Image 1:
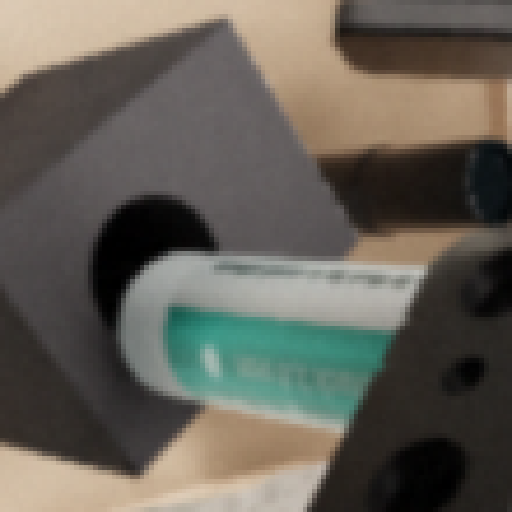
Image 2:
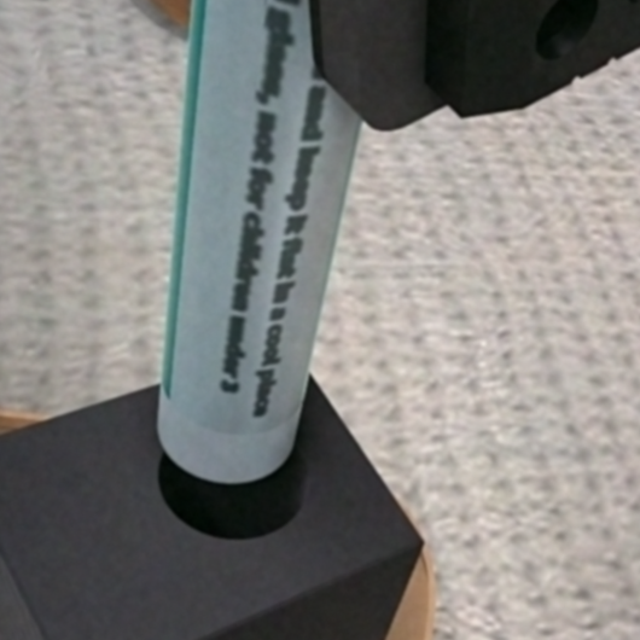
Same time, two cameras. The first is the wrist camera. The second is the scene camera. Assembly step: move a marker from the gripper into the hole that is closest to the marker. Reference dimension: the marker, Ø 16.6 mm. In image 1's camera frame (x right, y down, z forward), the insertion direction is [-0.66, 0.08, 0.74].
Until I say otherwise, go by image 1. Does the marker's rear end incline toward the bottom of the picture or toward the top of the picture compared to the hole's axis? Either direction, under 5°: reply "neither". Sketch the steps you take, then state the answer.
Leading end at (178, 324)
30 mm back along its center line: (348, 347)
If it were straight, that would be at (351, 331)
The difference has a component of 15.6 px toward the bottom of the picture
At about 10.24 px/mm, that's 15.6 / 10.24 = 1.5 mm
Its rear end leans asin(1.5 / 30) = 3° that way, so its leading end points toward the top of the picture
Answer: neither

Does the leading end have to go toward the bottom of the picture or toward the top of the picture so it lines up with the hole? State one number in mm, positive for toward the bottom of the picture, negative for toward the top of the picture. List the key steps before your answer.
Leading end at (178, 324), hole at (158, 273)
Gap along the axis ≈ 0.8 mm
Pushed straight in, it lands at (174, 323)
Its miss has a component of 50.0 px toward the bottom of the picture
Scale that way ≈ 8.62 px/mm
Offset = 50.0 / 8.62 = 5.8 mm
Answer: -5.8

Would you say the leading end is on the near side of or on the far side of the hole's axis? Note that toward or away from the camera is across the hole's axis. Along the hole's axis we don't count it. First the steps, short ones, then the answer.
Image 1: leading end at (178, 324), hole at (158, 273)
Image 2: leading end at (226, 431), hole at (234, 476)
Let g be the gap along the axis, d the offset away from image 1's camera, and s the offset downward in image 1
s ≈ 5.8 mm
In image 1 it looks 2.2 mm out along the axis: 0.55 g + 0.84 d - 0.03 s = 2.2
In image 2 it looks -1.7 mm across the axis (right is positive): -0.99 d + 0.12 s = -1.7
Solving: g = 0.6 mm, d = 2.4 mm
Answer: far side

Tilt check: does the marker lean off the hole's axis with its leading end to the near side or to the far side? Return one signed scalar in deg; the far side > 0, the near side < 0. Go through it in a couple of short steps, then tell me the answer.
If it were straight, the marker would be seen about 34° from end-on
It's seen about 34° from end-on
Its rear end leans 34 - 34 = 0°
Answer: 0

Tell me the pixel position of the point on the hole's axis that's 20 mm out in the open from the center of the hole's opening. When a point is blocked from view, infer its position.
(264, 272)

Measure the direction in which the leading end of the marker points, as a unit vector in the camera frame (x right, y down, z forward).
[-0.66, 0.03, 0.75]

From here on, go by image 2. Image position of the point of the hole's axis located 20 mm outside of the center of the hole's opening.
(248, 375)

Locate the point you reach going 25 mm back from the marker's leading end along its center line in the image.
(248, 288)

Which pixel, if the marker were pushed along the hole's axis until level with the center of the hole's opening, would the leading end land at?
(226, 435)
